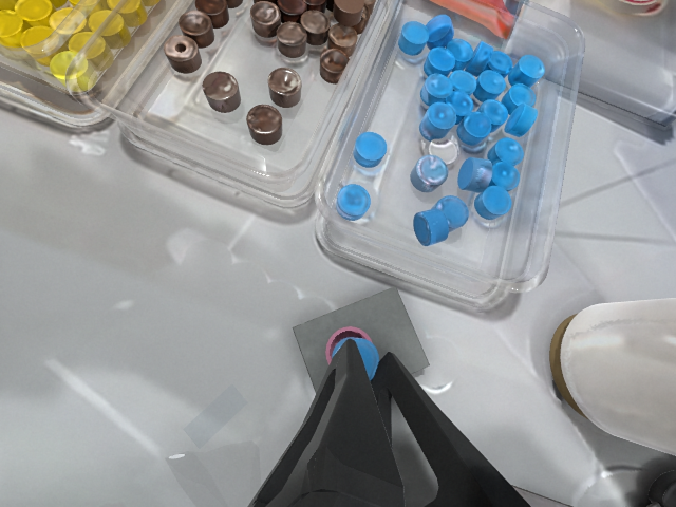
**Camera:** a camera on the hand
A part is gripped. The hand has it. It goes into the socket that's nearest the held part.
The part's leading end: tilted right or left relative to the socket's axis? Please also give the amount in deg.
Hard to tell from this view: probably between 44° left and 9° left. I'd look again from closer, or from another side.
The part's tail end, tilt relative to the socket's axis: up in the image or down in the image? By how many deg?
Hard to tell from this view: somewhere between 25° up and 10° down. A closer look or another angle would help.
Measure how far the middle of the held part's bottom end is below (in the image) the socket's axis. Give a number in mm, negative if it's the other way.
2.5
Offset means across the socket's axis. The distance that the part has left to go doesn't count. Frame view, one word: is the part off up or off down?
down
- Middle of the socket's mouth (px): (350, 351)
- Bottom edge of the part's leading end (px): (349, 379)
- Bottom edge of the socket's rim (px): (350, 373)
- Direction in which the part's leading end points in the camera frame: [-0.39, 0.16, 0.91]
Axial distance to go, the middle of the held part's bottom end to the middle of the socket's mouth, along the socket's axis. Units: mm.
Unclear when looking along the axis: about 0 to 12 mm. A look from the side would help.
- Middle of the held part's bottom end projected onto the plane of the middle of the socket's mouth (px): (348, 357)
